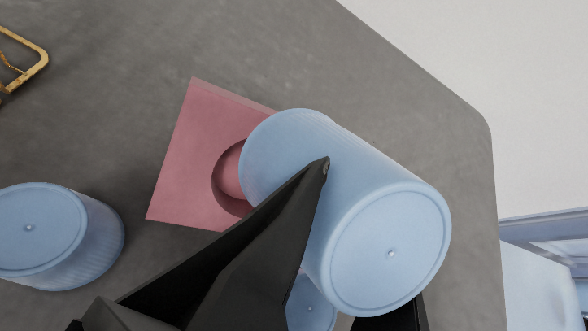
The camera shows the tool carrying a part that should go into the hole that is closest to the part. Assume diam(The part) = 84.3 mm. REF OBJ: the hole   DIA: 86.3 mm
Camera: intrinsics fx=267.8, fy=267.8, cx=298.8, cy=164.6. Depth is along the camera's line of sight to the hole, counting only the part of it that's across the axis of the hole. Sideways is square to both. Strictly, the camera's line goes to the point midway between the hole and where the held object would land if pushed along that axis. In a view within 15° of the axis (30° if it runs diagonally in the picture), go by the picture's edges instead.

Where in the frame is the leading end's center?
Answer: (297, 167)
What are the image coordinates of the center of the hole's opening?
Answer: (259, 180)
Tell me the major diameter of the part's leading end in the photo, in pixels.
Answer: 116 px
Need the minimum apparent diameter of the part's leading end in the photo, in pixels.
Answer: 105 px
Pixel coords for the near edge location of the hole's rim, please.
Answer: (236, 142)
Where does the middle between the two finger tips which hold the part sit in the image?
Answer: (363, 206)
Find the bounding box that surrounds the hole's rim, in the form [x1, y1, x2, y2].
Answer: [211, 136, 302, 219]
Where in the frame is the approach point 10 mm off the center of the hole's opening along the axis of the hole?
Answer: (261, 185)
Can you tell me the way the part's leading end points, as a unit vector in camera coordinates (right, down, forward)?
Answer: [-0.33, -0.29, 0.90]
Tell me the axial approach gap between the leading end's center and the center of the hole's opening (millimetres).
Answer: 55.7 mm
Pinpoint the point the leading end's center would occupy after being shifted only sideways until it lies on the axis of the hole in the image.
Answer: (273, 212)
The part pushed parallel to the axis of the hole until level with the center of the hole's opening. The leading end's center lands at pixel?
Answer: (278, 142)
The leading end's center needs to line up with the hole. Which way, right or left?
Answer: left
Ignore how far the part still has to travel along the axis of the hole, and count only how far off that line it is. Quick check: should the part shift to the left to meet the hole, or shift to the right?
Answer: It should shift to the left.
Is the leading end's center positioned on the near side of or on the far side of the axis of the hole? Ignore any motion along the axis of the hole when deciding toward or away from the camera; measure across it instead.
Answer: near side
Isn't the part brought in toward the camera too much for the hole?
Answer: Yes
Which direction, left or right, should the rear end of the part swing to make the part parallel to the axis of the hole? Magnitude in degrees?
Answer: left, 3.0°
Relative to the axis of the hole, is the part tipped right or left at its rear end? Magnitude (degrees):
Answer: right, 3.0°
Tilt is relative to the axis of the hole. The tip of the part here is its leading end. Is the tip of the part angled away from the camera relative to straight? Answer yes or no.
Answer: yes
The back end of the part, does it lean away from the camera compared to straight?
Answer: No
